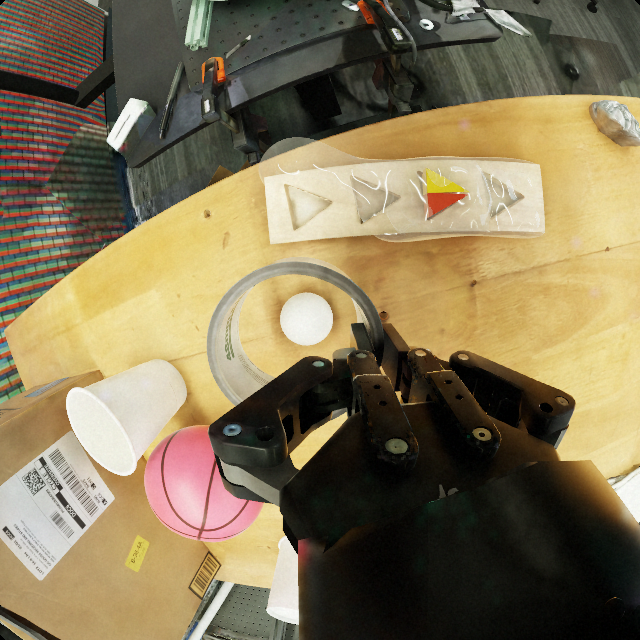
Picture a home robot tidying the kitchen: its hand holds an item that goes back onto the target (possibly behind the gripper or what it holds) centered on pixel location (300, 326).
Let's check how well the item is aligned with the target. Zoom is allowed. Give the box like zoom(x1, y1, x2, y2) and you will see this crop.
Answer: zoom(190, 220, 390, 420)
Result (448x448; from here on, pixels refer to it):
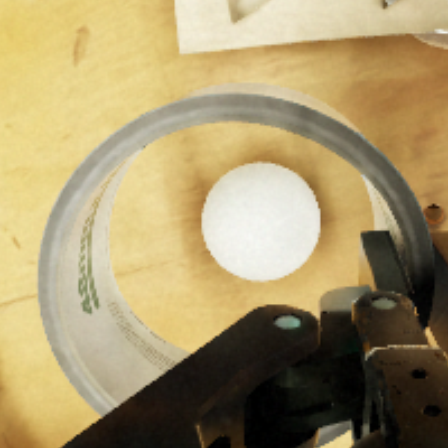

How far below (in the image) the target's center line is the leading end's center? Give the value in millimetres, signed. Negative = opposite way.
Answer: -4

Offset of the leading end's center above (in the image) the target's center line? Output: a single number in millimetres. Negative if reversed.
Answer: 4

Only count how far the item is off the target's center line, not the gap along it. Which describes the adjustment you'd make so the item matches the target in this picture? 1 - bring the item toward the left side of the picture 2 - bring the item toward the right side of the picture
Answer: 1

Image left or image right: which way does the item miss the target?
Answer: Image right

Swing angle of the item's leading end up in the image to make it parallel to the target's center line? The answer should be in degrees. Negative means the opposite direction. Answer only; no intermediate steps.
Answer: 1
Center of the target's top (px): (246, 237)
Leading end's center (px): (238, 237)
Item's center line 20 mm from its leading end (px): (234, 257)
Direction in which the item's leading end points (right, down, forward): [-0.02, -0.24, 0.97]
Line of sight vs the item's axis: 15 degrees
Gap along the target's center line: 14 mm
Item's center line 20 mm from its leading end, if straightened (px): (218, 258)
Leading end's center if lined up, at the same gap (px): (234, 251)
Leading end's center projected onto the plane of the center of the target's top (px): (250, 224)
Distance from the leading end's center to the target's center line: 5 mm
